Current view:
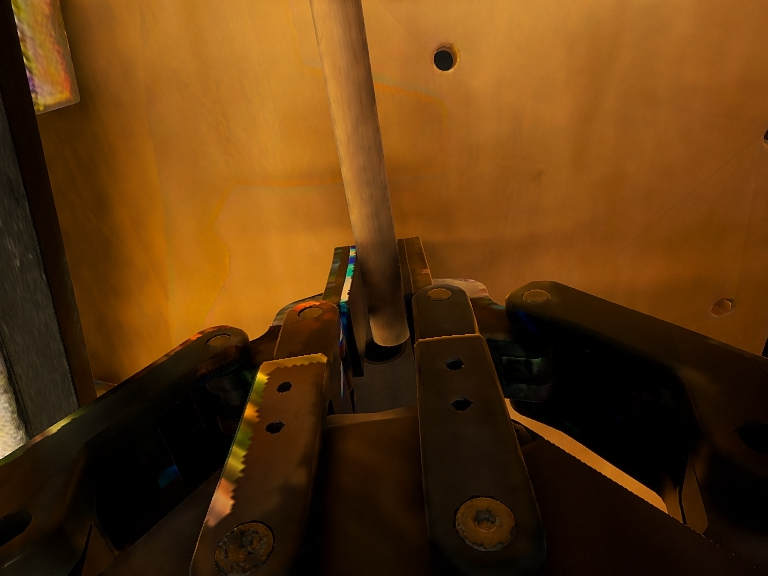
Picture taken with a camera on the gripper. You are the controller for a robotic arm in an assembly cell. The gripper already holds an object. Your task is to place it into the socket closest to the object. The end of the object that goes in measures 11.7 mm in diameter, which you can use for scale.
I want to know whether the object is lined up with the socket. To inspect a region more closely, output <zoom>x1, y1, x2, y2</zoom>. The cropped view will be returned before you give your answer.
<zoom>290, 230, 480, 420</zoom>
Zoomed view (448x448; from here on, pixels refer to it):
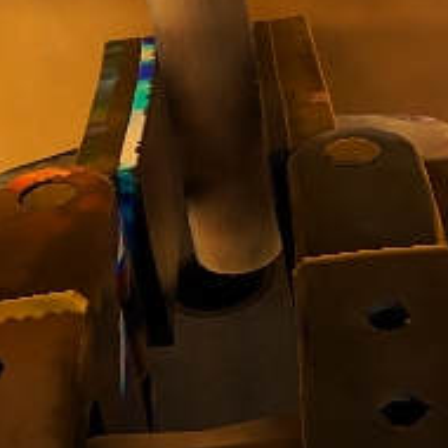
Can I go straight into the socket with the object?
No. Tilt the object's rear end 3.5 deg left, pivoting on its leading end. Shift the object 4 mm left. Then guide it straight in.
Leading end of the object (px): (239, 251)
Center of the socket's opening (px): (218, 279)
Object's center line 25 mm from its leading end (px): (211, 81)
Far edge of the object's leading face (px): (233, 228)
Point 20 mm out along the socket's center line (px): (186, 153)
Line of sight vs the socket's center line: 53.9 deg
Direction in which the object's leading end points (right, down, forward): [0.15, 0.88, 0.46]
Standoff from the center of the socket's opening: 4 mm
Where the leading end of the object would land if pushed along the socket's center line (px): (245, 273)
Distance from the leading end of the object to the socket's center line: 4 mm
